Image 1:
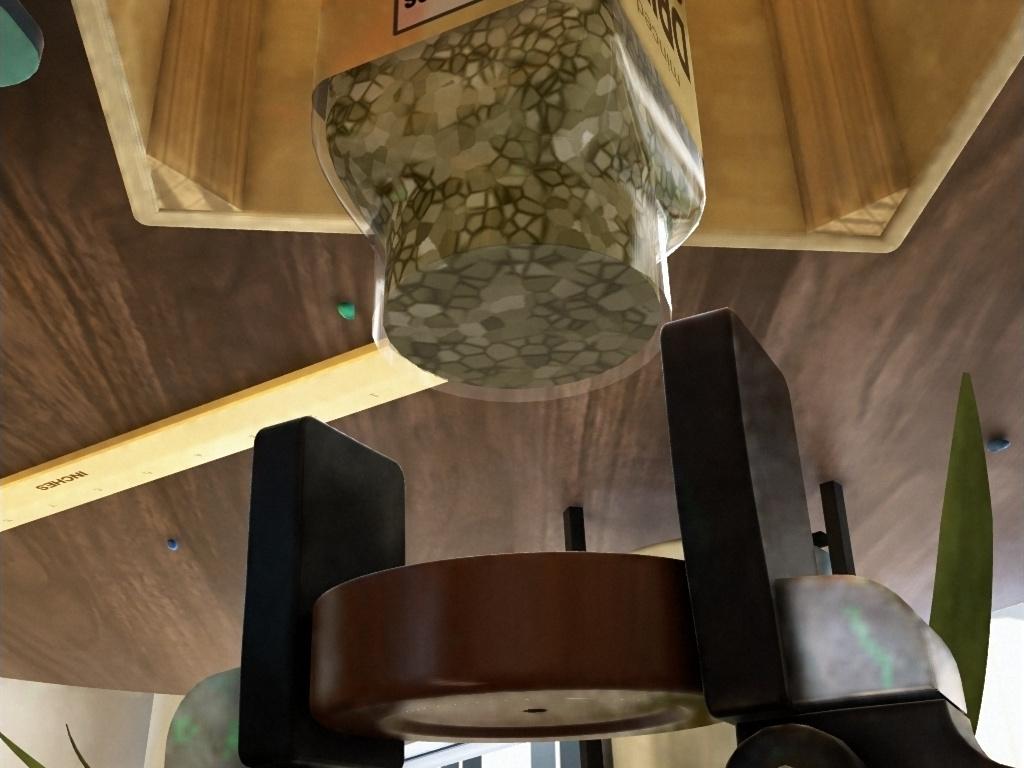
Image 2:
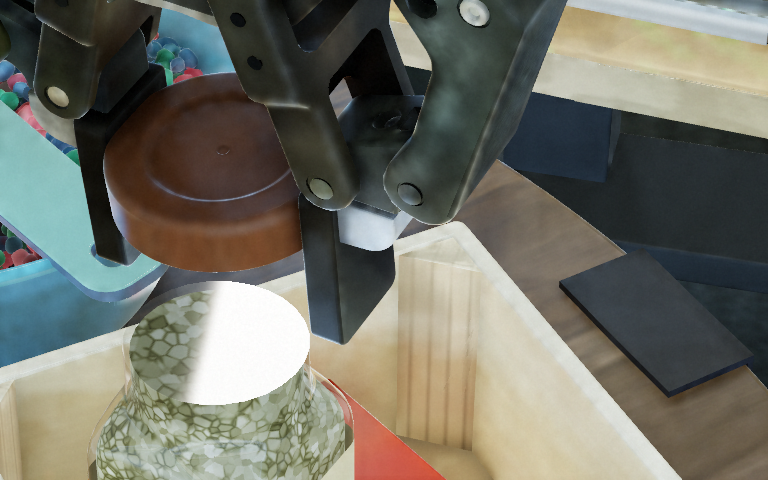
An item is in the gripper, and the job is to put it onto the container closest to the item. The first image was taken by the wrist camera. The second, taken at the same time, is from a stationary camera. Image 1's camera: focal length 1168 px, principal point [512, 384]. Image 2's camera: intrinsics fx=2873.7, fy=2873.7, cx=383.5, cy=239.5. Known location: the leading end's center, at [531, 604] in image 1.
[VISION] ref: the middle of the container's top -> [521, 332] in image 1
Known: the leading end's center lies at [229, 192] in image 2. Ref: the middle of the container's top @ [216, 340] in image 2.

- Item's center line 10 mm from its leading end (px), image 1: [535, 703]
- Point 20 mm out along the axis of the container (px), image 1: [526, 482]
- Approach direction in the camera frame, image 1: [-0.02, -0.87, 0.49]
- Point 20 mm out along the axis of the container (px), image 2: [213, 262]
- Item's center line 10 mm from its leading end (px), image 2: [223, 152]
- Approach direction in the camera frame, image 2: [-0.01, 0.77, 0.64]
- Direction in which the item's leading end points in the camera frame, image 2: [0.08, 0.73, 0.68]
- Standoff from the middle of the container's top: 36 mm
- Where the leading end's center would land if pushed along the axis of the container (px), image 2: [233, 333]
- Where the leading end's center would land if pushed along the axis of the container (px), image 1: [522, 314]
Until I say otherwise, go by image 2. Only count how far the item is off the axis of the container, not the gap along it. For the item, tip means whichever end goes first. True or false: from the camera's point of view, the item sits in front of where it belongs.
False
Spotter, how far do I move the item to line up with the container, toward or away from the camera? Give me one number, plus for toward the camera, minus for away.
+2 mm
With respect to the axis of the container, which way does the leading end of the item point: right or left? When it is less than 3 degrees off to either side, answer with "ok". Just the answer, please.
Right
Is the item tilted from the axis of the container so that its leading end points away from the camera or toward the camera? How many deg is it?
Away, 3 degrees
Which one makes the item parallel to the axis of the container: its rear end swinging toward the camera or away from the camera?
Away
